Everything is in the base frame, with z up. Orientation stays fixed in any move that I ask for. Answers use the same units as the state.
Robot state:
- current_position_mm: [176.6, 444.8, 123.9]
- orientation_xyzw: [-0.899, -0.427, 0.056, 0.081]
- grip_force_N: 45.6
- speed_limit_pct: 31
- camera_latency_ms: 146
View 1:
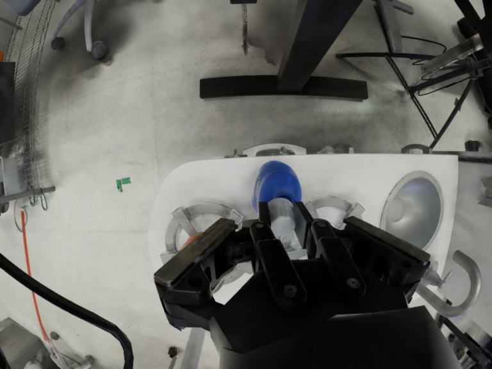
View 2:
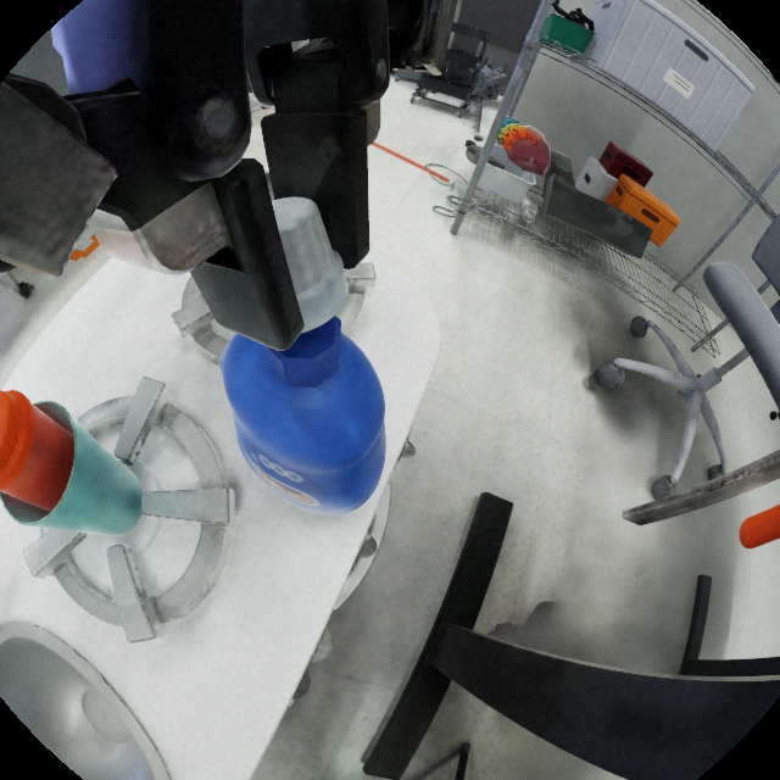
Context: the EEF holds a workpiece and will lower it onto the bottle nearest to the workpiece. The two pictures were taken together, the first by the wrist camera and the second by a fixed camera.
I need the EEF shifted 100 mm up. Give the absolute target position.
[176.6, 444.8, 223.9]

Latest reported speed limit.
31%

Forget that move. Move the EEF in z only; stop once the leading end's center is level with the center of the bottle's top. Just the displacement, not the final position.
[0.0, 0.0, -3.6]
